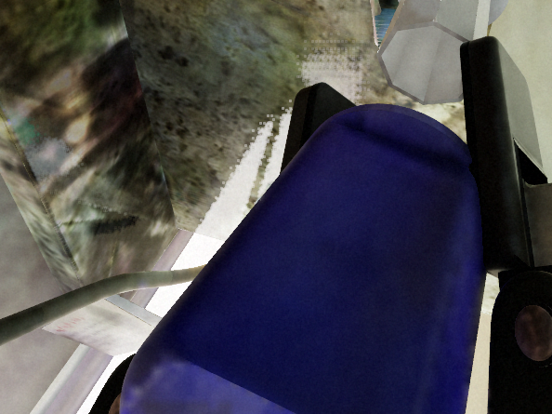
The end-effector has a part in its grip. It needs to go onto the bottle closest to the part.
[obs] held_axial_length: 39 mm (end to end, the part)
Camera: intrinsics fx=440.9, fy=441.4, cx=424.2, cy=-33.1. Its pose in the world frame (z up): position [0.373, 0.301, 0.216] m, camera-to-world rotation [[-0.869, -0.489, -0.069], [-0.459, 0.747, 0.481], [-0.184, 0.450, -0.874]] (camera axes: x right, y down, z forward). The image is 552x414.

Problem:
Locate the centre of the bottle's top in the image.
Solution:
(428, 65)
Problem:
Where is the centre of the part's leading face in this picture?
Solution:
(392, 195)
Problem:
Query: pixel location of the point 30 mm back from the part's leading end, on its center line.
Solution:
(306, 388)
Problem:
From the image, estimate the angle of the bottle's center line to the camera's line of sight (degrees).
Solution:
41°
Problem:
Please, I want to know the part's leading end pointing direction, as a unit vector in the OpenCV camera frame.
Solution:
[0.24, -0.21, 0.95]
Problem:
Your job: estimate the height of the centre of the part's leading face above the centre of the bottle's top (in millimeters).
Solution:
27.2 mm
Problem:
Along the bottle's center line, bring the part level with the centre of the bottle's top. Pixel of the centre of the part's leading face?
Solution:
(422, 87)
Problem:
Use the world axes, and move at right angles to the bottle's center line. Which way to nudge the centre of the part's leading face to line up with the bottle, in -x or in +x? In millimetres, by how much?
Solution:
+x, 1.8 mm
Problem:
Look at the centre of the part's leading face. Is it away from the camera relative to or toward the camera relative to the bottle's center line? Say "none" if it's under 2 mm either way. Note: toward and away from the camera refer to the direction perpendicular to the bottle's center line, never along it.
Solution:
away
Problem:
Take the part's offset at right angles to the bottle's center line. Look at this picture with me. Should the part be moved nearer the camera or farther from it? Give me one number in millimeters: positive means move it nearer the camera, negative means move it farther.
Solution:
+6.6 mm
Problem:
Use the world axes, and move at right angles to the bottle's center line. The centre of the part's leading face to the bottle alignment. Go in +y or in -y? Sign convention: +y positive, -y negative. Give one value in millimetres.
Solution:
-6.3
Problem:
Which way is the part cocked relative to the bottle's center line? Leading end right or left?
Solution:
right
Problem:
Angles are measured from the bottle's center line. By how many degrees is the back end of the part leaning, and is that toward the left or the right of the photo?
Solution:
7°, toward the left.
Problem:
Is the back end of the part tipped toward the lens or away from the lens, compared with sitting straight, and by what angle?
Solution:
Toward the lens, 13°
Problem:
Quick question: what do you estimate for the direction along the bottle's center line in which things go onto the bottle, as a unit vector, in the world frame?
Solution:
[0.00, 0.00, -1.00]
